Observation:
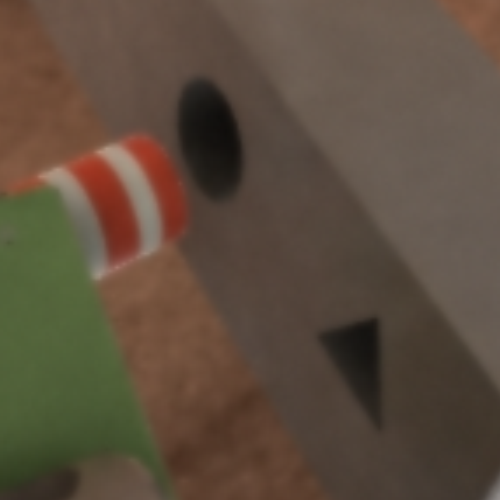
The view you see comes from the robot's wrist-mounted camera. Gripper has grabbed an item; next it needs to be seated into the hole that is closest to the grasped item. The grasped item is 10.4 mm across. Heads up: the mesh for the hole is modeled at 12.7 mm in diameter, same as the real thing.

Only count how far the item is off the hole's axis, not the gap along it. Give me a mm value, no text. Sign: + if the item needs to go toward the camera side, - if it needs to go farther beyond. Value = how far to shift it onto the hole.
-3.4
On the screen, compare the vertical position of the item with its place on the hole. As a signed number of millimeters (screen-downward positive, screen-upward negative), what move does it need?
-2.8 mm
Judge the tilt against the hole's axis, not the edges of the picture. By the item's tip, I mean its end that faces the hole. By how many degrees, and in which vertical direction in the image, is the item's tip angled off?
9° up
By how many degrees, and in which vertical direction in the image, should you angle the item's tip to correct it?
9° down
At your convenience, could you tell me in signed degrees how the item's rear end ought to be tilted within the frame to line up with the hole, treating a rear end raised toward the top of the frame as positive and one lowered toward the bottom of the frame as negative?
+9°
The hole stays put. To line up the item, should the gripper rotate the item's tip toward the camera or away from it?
Rotate the tip 4° away from the camera.
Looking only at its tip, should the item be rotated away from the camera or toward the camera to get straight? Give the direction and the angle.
Away from the camera, 4°
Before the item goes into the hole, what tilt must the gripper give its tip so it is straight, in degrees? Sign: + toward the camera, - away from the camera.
-4°
